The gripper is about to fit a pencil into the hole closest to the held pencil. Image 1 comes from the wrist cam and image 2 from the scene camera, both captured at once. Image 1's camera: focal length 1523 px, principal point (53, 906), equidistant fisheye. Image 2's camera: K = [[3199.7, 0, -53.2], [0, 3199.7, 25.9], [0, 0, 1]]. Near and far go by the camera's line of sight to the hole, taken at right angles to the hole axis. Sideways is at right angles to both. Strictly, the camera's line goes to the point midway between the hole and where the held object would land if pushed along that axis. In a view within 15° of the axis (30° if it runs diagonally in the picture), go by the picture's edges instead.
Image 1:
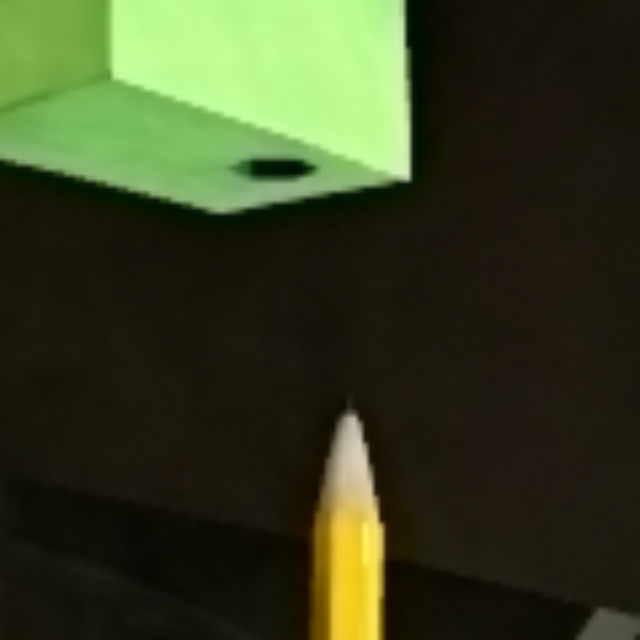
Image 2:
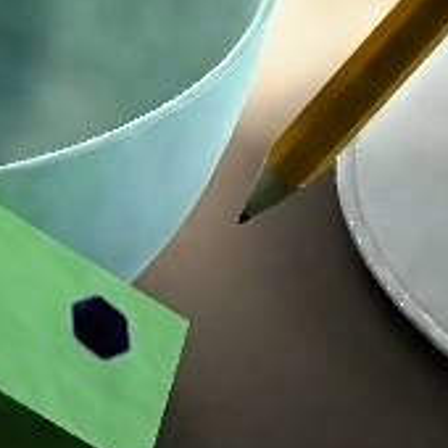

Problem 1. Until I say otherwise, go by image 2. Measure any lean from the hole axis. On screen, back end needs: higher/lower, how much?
Lower, 5°
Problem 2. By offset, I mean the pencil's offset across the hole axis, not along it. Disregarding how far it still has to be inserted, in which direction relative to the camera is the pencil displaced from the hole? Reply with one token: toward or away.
away
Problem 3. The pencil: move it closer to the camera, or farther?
Closer
